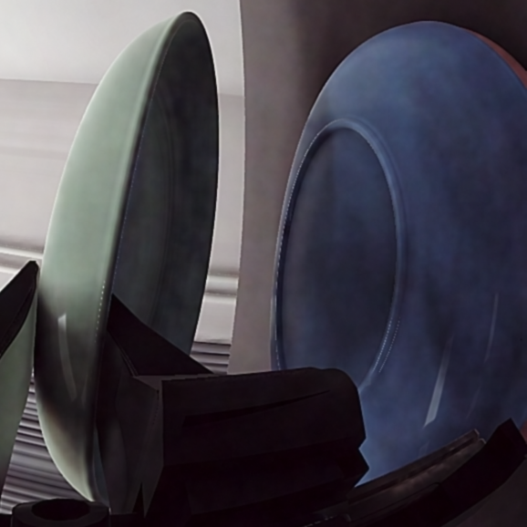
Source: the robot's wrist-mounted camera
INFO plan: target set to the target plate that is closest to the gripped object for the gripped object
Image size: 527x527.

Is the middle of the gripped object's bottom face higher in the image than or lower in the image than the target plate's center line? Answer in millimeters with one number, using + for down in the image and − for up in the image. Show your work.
Leading end at (187, 265), target plate at (320, 271)
Gap along the axis ≈ 53.1 mm
Pushed straight on, it lands at (309, 272)
Its miss has a component of 1.5 px down in the image
Scale that way ≈ 2.46 px/mm
Offset = 1.5 / 2.46 = 0.6 mm
Answer: 0.6
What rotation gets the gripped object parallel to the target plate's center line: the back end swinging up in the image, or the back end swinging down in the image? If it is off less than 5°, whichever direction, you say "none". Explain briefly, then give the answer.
Leading end at (187, 265)
20 mm back along its center line: (140, 259)
If it were straight, that would be at (138, 261)
The difference has a component of 2.5 px up in the image
At about 2.4 px/mm, that's 2.5 / 2.4 = 1.0 mm
Its back end leans asin(1.0 / 20) = 3° that way, so its leading end points down in the image
Answer: none
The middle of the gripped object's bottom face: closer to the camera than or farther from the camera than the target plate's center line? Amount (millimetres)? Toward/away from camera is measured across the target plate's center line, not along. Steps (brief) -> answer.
Leading end at (187, 265), target plate at (320, 271)
Gap along the axis ≈ 53.1 mm
Pushed straight on, it lands at (309, 272)
Its miss has a component of 10.8 px farther from the camera
Scale that way ≈ 0.89 px/mm
Offset = 10.8 / 0.89 = 12.1 mm
Answer: farther, 12.1 mm
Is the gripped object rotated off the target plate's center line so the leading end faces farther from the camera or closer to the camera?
closer
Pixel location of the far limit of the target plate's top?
(277, 270)
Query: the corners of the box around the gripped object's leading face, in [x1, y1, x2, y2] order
[92, 11, 219, 508]
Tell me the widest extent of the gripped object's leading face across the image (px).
502 px
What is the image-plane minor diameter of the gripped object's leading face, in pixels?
92 px
